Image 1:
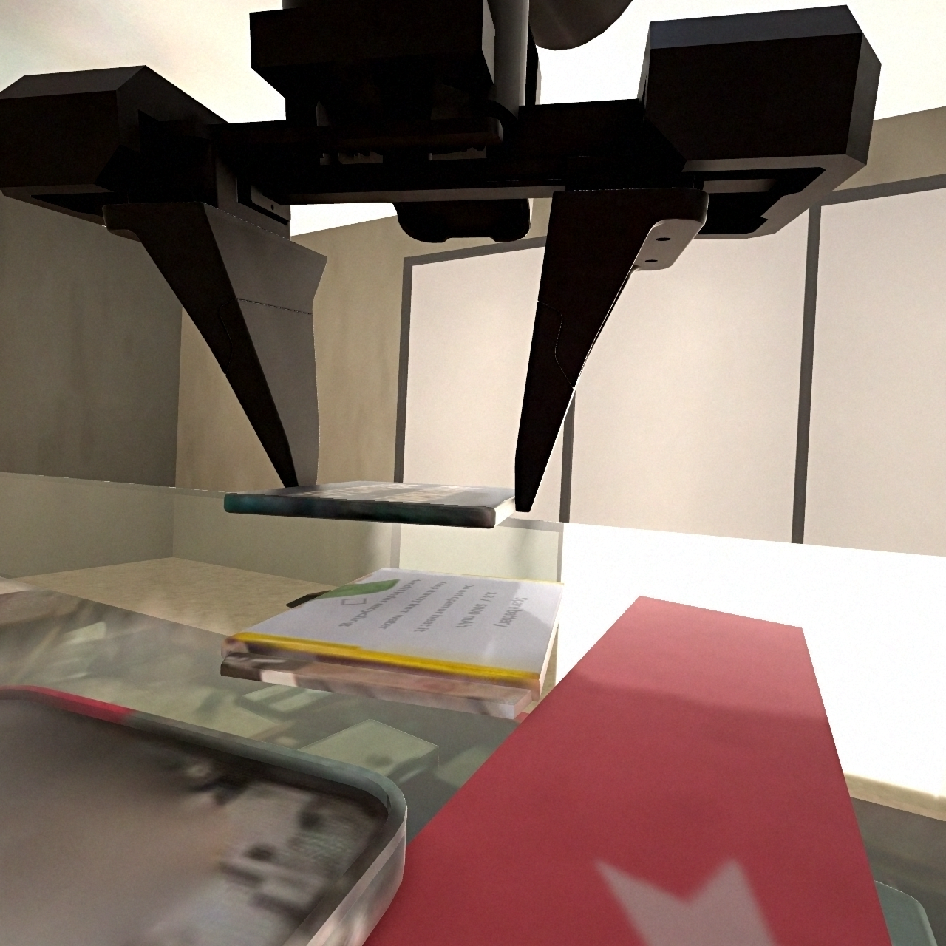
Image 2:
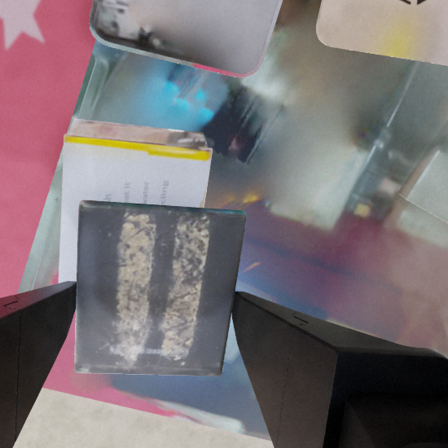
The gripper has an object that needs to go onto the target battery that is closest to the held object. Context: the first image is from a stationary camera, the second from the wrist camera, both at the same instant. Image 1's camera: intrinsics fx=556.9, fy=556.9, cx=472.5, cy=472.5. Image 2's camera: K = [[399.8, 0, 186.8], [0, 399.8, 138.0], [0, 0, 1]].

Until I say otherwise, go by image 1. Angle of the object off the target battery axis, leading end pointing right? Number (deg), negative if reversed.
1

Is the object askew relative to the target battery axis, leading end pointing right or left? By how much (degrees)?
right, 1°

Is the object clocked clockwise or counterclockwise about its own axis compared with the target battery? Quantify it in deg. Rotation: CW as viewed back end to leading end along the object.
counterclockwise, 1°

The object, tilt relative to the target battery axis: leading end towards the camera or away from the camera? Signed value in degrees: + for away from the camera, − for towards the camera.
1

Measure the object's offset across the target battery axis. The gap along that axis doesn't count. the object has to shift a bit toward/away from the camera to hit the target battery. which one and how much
toward, 14 mm

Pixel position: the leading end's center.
(406, 506)

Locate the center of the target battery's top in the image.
(435, 603)

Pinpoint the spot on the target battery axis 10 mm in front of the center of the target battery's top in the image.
(437, 563)

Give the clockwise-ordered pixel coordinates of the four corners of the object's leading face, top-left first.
(219, 513), (357, 493), (530, 501), (494, 530)

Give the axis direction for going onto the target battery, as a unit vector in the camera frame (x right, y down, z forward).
[-0.05, 1.00, 0.01]

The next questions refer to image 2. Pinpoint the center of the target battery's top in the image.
(130, 232)

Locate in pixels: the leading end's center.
(156, 291)

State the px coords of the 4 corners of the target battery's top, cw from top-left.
(61, 135), (213, 149), (188, 314), (56, 306)

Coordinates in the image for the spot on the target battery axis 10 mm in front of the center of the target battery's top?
(128, 245)

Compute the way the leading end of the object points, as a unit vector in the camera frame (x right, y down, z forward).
[-0.07, -0.29, 0.95]

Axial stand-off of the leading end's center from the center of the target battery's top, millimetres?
23 mm

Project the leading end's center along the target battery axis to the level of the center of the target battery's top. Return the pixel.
(157, 256)

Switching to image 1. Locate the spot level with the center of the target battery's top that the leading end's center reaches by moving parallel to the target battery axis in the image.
(403, 589)

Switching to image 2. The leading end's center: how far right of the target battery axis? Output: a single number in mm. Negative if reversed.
12
